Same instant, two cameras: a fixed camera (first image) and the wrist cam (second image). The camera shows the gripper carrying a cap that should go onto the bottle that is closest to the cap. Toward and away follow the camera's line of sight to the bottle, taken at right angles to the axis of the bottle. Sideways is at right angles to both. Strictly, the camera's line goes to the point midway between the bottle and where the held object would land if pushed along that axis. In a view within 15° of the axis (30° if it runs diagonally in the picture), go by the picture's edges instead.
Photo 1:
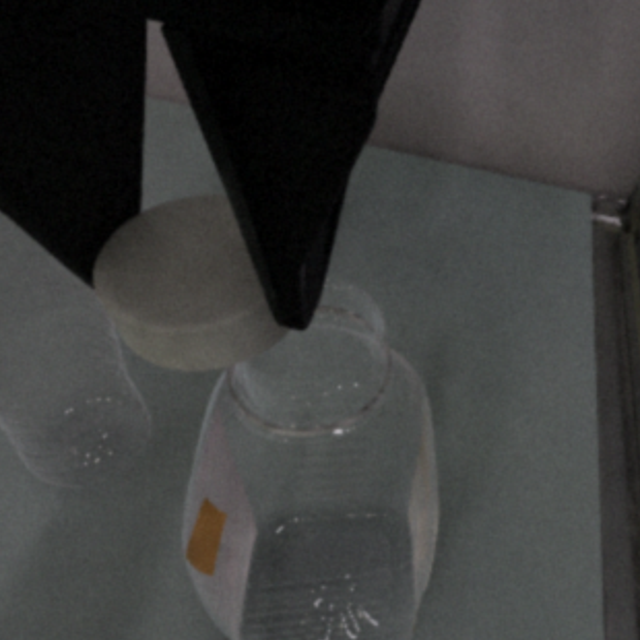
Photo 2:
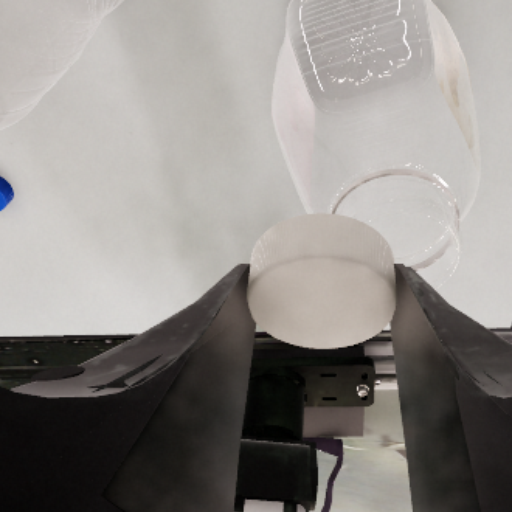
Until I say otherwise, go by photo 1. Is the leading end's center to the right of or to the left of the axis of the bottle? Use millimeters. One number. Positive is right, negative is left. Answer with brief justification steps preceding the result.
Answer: Leading end at (216, 297), bottle at (309, 325)
Gap along the axis ≈ 2.9 mm
Pushed straight on, it lands at (218, 305)
Its miss has a component of 85.4 px left
Scale that way ≈ 4.29 px/mm
Offset = 85.4 / 4.29 = 19.9 mm
Answer: -19.9

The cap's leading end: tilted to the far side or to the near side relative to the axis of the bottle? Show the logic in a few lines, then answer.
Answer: If it were straight, the cap would be seen about 45° from end-on
It's seen about 41° from end-on
Its back end leans 45 - 41 = 4° to the near side, so its leading end points to the far side
Answer: far side

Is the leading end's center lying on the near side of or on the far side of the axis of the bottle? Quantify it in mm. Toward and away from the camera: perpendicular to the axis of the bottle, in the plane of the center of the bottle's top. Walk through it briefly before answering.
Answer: Photo 1: leading end at (216, 297), bottle at (309, 325)
Photo 2: leading end at (322, 266), bottle at (399, 259)
Let g be the gap along the axis, d the offset away from photo 1's camera, and s the offset to the right in photo 1
s ≈ -19.9 mm
In photo 1 it looks 9.4 mm out along the axis: 0.66 g + 0.75 d + 0.08 s = 9.4
In photo 2 it looks -1.6 mm out along the axis: 0.67 g - 0.7 d - 0.24 s = -1.6
Solving: g = 3.0 mm, d = 12.0 mm
Answer: 12.0 mm to the far side
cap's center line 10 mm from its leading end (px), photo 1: (206, 270)
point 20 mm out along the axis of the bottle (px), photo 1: (303, 268)
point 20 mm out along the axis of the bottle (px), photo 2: (407, 307)
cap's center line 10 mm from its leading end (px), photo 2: (321, 291)
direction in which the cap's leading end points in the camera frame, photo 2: [0.03, -0.70, 0.71]
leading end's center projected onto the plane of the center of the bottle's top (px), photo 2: (322, 259)
